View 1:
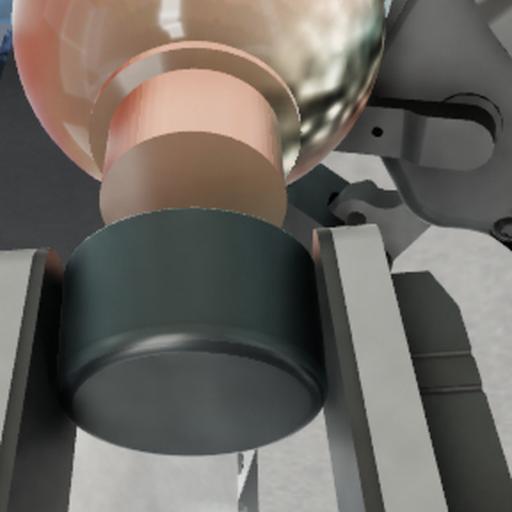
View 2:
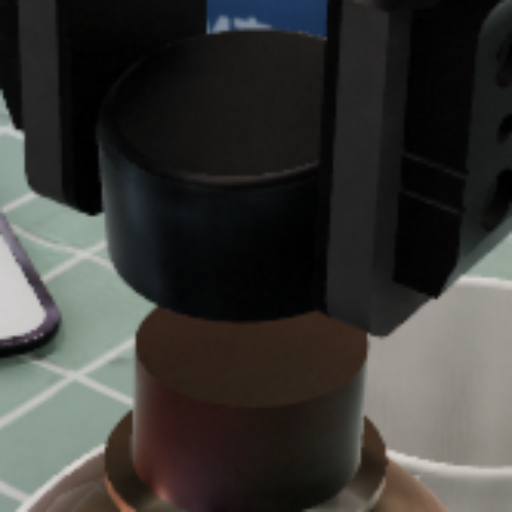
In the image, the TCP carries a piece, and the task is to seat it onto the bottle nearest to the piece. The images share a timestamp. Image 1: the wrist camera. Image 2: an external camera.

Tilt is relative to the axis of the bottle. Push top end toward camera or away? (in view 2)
away

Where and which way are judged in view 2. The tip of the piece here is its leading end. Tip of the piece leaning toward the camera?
No

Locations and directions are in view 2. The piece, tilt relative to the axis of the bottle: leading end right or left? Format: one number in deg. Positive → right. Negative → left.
5

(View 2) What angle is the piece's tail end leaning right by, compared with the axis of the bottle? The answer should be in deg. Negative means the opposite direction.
-5

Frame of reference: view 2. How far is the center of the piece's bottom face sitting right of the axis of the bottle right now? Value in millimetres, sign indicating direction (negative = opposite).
-0.3

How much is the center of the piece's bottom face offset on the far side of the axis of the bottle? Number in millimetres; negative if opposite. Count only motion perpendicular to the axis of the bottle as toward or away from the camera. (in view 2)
-0.2

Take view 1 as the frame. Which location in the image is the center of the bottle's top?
(192, 206)

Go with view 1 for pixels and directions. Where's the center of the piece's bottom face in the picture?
(189, 284)

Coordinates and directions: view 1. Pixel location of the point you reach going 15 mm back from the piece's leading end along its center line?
(191, 397)

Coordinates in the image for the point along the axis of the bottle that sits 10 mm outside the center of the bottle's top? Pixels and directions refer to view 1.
(191, 260)

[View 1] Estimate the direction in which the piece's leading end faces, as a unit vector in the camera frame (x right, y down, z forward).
[0.01, -0.80, 0.60]

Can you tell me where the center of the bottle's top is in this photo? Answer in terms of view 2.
(252, 341)

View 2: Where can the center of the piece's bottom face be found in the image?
(254, 229)

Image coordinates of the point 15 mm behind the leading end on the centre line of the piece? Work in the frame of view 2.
(247, 112)

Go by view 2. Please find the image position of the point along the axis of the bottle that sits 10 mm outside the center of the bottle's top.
(256, 260)

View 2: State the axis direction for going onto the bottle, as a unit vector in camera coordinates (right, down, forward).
[-0.09, 0.92, 0.38]

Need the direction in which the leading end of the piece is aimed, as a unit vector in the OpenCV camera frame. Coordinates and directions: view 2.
[-0.02, 0.86, 0.51]

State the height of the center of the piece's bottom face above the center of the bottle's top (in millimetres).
13.8 mm

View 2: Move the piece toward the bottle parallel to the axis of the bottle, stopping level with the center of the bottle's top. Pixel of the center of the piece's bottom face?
(249, 342)

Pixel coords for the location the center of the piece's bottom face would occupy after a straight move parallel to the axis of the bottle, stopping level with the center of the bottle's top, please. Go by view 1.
(191, 208)

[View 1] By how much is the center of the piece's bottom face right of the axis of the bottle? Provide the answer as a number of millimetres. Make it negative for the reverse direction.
-0.1
